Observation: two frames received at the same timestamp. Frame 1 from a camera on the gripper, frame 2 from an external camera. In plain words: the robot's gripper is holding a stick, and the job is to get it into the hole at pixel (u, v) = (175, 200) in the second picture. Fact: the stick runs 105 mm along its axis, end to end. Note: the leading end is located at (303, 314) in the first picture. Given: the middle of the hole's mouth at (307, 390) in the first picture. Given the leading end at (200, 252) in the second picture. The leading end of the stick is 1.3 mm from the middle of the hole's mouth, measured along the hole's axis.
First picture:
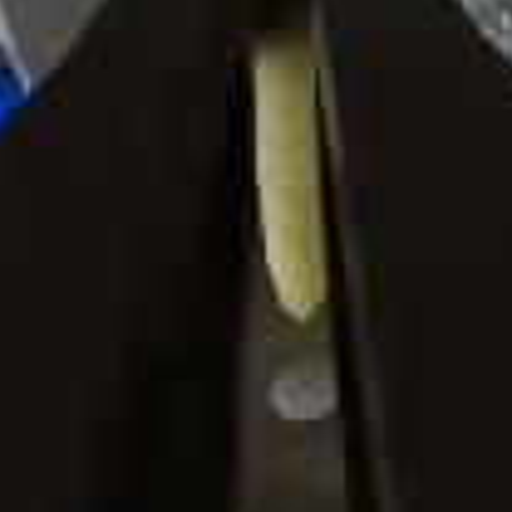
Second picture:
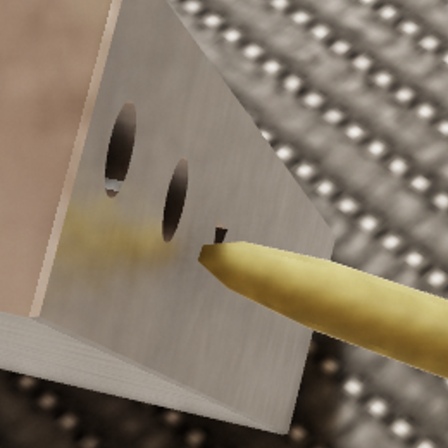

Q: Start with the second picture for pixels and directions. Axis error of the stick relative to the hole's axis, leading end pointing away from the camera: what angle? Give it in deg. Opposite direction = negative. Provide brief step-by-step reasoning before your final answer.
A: If it were straight, the stick would be seen about 76° from end-on
It's seen about 90° from end-on
Its back end leans 90 - 76 = 14° further from the camera, so its leading end points nearer to the camera
So: -14

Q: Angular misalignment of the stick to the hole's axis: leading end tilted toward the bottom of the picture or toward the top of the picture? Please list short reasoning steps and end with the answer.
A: Leading end at (200, 252)
20 mm back along its center line: (422, 330)
If it were straight, that would be at (431, 303)
The difference has a component of 29.3 px toward the bottom of the picture
At about 11.91 px/mm, that's 29.3 / 11.91 = 2.5 mm
Its back end leans asin(2.5 / 20) = 7° that way, so its leading end points toward the top of the picture
So: Up

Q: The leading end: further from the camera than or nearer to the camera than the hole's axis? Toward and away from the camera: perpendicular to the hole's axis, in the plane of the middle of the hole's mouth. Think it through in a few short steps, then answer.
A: The second picture: leading end at (200, 252), hole at (175, 200)
The first picture: leading end at (303, 314), hole at (307, 390)
Let g be the gap along the axis, d the offset away from the second picture's camera, and s the offset downward in the second picture
s ≈ 3.8 mm
In the second picture it looks 2.9 mm out along the axis: 0.97 g + 0.26 d = 2.9
In the first picture it looks 7.6 mm out along the axis: 0.24 g + 0.81 d + 0.54 s = 7.6
Solving: g = 1.3 mm, d = 6.5 mm
So: Further

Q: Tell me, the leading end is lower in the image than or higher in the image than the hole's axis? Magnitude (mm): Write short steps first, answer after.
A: Leading end at (200, 252), hole at (175, 200)
Gap along the axis ≈ 1.3 mm
Pushed straight in, it lands at (185, 249)
Its miss has a component of 46.3 px toward the bottom of the picture
Scale that way ≈ 12.14 px/mm
Offset = 46.3 / 12.14 = 3.8 mm
So: Lower, 3.8 mm
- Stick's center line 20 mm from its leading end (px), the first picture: (295, 193)
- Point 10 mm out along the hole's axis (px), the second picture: (294, 225)
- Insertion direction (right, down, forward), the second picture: [-0.97, -0.21, 0.14]
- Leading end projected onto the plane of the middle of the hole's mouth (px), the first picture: (303, 318)
